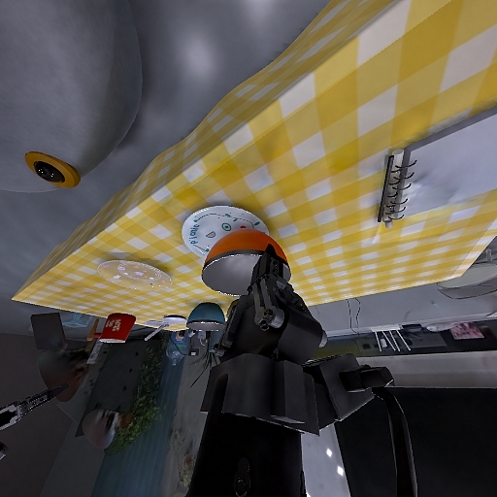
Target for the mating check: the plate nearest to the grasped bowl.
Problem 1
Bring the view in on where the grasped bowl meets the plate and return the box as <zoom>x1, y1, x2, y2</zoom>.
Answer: <zoom>120, 120, 350, 350</zoom>
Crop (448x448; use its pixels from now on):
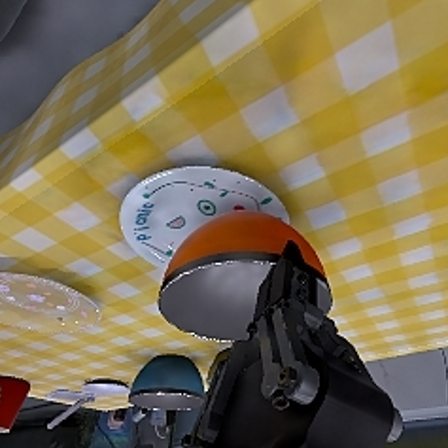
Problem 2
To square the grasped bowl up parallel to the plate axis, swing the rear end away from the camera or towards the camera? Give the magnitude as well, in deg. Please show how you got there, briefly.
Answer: If it were straight, the grasped bowl would be seen about 50° from end-on
It's seen about 50° from end-on
Its rear end leans 50 - 50 = 0°
Answer: 0 degrees
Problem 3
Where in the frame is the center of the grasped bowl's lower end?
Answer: [244, 237]
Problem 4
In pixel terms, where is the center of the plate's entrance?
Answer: [206, 235]
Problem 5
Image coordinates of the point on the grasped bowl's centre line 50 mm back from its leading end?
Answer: [245, 288]
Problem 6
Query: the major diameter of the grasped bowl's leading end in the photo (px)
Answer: 82 px
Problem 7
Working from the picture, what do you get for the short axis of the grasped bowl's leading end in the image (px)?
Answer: 53 px
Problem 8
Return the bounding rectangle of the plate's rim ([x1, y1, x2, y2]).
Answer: [129, 176, 280, 275]
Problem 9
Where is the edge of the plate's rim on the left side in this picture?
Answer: [130, 231]
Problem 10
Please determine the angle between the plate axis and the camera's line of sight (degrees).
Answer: 50 degrees
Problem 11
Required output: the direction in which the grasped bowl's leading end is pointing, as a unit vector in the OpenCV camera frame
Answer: [-0.02, -0.79, 0.61]
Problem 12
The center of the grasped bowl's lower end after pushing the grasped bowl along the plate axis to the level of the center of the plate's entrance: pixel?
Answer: [244, 234]
